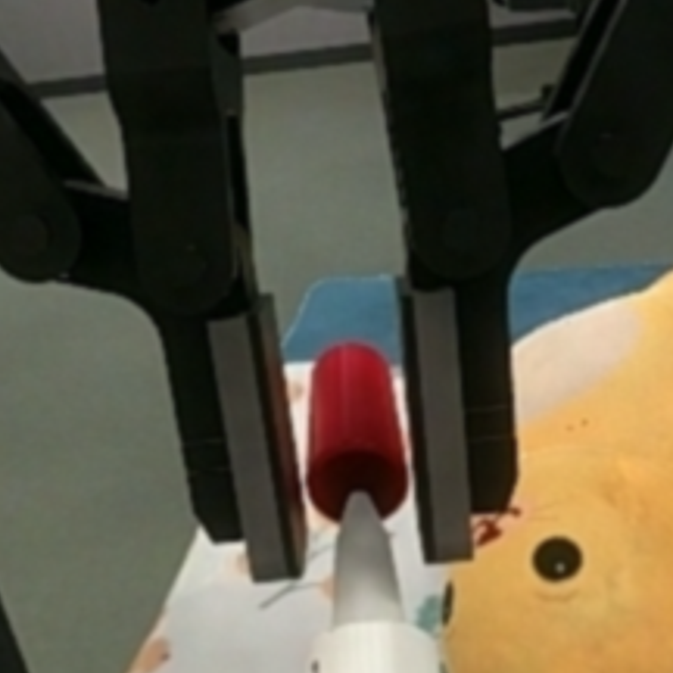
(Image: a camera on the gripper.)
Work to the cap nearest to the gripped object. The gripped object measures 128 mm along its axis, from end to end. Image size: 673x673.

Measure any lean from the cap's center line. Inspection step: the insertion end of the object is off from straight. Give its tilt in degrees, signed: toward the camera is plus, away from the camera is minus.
21°
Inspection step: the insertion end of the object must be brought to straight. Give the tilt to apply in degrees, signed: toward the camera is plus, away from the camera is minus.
-21°
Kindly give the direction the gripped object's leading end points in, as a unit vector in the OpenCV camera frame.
[-0.03, -0.79, 0.61]
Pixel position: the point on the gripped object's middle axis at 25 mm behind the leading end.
(370, 644)
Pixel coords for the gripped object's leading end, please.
(358, 496)
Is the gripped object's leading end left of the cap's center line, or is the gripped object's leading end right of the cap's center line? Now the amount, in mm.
right, 0.1 mm
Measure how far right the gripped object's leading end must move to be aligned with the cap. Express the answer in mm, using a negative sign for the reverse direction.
-0.1
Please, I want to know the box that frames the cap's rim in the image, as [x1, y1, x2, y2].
[313, 450, 402, 524]
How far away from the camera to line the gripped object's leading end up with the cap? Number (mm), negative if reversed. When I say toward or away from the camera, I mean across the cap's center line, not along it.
0.5
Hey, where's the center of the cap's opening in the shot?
(358, 488)
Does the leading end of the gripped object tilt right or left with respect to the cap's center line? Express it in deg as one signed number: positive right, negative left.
-1
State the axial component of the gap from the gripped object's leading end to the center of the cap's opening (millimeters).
3.0 mm
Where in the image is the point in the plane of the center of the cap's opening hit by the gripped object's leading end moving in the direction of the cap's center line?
(358, 485)
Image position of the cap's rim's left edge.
(313, 491)
